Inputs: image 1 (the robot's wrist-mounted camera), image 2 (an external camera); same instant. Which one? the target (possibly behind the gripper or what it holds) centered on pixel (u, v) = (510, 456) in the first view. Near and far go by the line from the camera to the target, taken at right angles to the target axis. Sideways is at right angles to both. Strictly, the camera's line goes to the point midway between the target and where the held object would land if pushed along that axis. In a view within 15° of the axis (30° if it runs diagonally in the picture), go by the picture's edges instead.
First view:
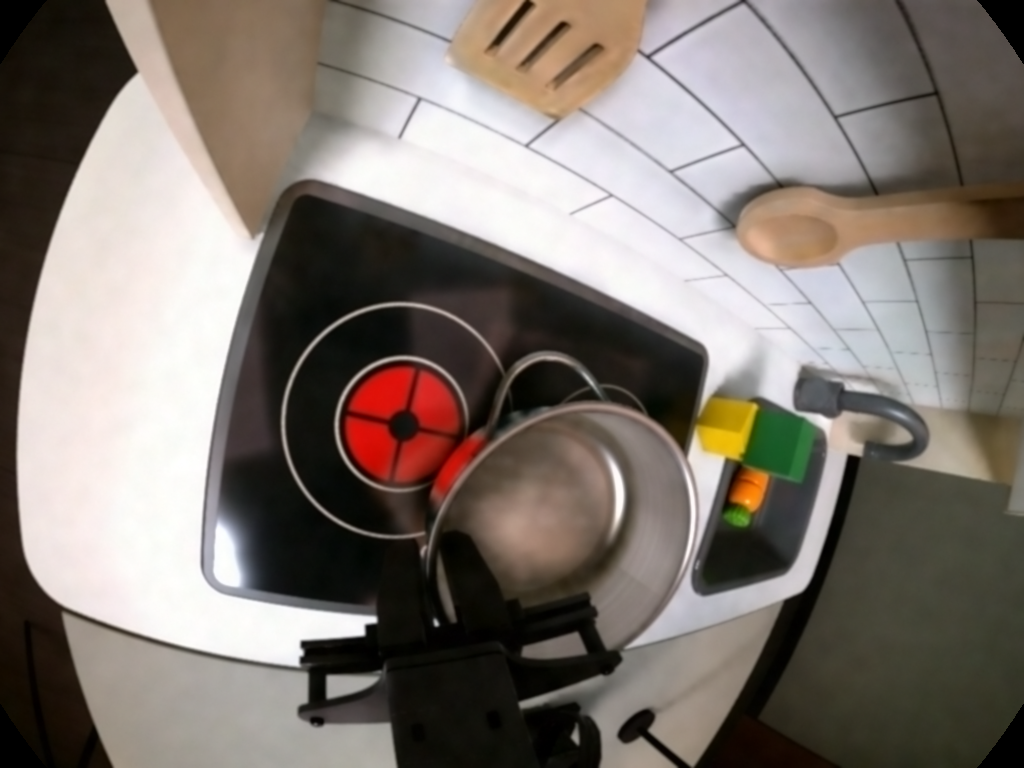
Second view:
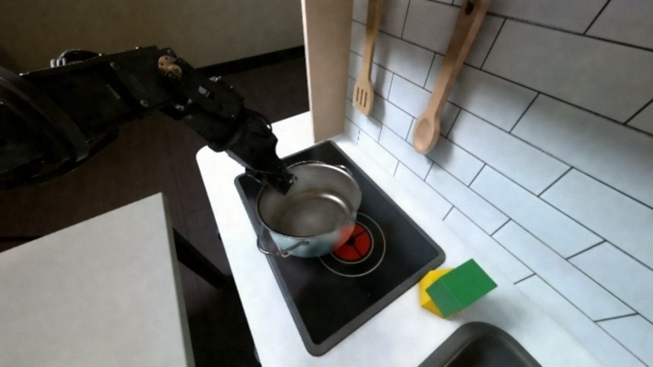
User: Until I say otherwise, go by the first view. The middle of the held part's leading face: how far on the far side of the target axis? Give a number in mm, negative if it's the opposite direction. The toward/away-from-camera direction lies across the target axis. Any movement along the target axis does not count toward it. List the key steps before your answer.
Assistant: The first view: leading end at (533, 515), target at (510, 456)
The second view: leading end at (313, 222), target at (324, 210)
Let g be the gap along the axis, d the offset away from the first view's camera, and s the offset downward in the first view
s ≈ 19.0 mm
In the first view it looks 24.1 mm out along the axis: 0.5 g + 0.86 d - 0.08 s = 24.1
In the second view it looks -15.1 mm out along the axis: 0.56 g - 0.82 d - 0.13 s = -15.1
Solving: g = 11.4 mm, d = 23.2 mm
Answer: 23.2

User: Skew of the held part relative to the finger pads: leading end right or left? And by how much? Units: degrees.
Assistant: left, 6°

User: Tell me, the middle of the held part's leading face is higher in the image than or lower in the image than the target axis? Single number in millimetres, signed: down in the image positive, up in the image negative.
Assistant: 19.0

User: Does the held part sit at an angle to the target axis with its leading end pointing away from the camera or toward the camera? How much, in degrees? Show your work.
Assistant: If it were straight, the held part would be seen about 37° from end-on
It's seen about 29° from end-on
Its tail end leans 37 - 29 = 8° toward the camera, so its leading end points away from the camera
Answer: away, 8°
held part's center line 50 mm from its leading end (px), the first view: (581, 555)
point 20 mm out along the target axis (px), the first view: (530, 466)
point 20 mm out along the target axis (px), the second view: (324, 202)
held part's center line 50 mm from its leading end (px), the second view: (308, 195)
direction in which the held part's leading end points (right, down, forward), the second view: [0.08, 0.74, 0.66]
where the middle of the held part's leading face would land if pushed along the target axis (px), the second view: (313, 226)
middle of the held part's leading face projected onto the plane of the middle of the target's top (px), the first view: (522, 508)
